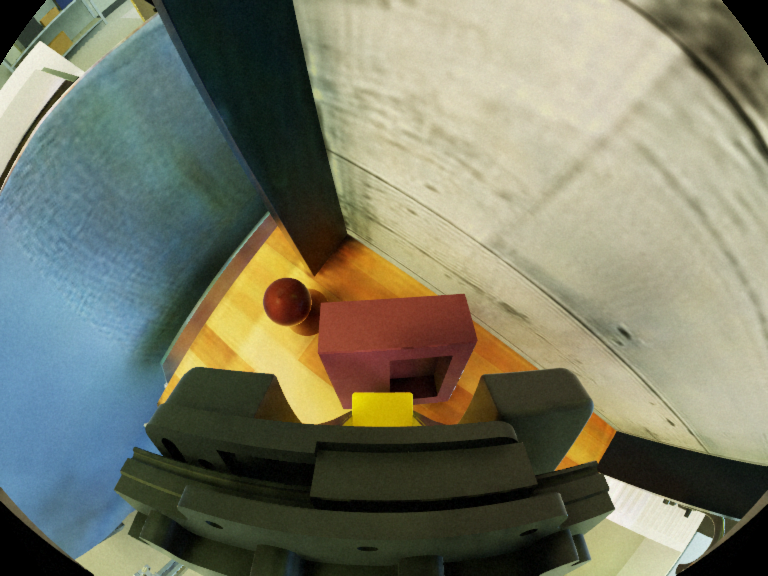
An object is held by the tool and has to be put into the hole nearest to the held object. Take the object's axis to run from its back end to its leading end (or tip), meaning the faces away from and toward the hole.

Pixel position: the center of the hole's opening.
(417, 381)
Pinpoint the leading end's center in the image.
(383, 398)
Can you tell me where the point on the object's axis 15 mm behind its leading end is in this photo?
(383, 424)
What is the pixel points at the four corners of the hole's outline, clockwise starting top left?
(389, 360), (453, 355), (437, 396), (389, 400)
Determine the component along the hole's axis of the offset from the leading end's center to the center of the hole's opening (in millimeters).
10.6 mm
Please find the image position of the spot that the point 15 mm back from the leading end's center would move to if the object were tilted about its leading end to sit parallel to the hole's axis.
(384, 423)
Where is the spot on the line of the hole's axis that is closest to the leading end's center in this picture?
(419, 398)
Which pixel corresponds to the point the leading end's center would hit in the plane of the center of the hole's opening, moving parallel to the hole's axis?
(381, 381)
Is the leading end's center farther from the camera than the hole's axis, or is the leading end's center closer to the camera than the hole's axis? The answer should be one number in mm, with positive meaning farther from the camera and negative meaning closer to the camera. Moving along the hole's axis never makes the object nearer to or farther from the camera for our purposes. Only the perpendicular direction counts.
-5.7
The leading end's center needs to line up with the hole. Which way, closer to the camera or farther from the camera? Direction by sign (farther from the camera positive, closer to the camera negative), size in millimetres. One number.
+5.7
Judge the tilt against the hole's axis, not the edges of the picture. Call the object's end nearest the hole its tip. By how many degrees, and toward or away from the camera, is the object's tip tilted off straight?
13.0 degrees, toward the camera.
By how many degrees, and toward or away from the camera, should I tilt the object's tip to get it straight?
13.0 degrees, away from the camera.
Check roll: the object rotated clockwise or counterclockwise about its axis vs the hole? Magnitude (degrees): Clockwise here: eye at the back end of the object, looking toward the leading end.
clockwise, 0.4 degrees
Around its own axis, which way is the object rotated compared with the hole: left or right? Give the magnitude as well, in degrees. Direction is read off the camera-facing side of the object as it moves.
right, 0.4 degrees
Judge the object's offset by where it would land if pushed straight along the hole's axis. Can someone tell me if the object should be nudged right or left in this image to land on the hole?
It should be nudged right.
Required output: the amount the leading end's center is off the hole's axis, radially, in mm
21.6 mm
